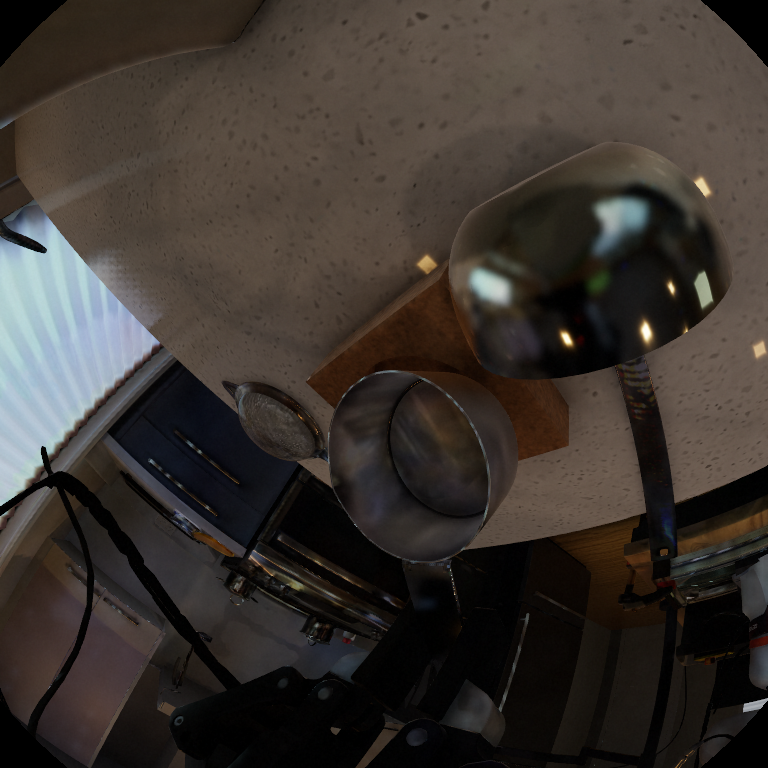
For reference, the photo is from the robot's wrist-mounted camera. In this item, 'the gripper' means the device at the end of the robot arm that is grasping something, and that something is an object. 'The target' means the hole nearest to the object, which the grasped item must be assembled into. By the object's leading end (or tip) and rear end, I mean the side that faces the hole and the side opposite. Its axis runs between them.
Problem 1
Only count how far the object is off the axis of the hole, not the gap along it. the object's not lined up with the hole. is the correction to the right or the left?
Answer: to the left

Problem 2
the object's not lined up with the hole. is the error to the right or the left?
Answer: to the right

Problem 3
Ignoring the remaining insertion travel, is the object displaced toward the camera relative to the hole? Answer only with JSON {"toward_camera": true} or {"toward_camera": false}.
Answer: {"toward_camera": true}

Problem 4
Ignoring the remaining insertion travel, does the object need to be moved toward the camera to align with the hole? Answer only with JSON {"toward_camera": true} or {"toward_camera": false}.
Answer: {"toward_camera": false}

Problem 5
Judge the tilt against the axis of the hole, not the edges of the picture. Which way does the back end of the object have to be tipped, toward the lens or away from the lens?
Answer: Away from the lens

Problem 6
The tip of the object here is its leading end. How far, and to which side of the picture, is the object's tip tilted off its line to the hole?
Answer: 26° to the right

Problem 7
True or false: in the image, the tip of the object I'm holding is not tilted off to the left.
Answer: True

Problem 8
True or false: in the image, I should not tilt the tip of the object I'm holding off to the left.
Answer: False
